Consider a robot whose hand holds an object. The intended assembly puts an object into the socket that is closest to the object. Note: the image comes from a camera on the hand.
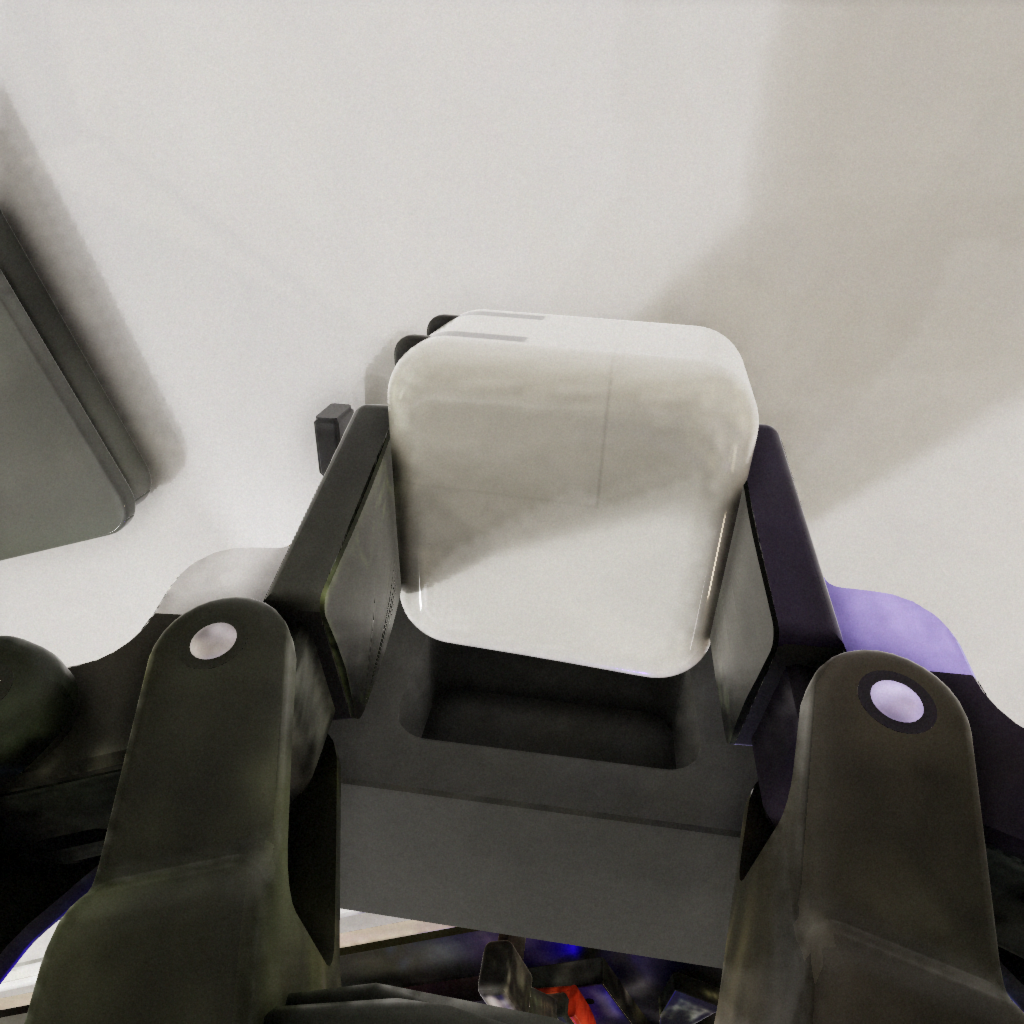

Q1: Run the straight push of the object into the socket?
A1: Not yet. Turn the object 4.9 degrees counterclockwise, as seen from its tail end. Then guide it straight in.

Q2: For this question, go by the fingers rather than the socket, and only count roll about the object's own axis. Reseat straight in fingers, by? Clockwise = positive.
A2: -7.1°

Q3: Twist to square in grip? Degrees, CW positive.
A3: -7.1°

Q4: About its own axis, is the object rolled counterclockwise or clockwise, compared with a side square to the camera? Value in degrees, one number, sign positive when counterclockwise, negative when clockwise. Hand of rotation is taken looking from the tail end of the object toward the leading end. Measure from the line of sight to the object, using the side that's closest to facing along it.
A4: -6.5

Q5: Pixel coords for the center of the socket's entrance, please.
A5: (551, 681)

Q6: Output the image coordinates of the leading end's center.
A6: (557, 615)

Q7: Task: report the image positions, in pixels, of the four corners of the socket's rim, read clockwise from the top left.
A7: (435, 612), (685, 639), (705, 774), (387, 733)

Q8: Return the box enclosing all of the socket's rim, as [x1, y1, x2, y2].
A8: [387, 612, 705, 774]

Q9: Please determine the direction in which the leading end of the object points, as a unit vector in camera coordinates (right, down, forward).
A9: [-0.03, 0.88, 0.48]

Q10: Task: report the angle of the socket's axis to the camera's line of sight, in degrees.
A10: 48.0

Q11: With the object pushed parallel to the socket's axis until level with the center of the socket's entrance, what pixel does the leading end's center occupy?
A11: (552, 681)
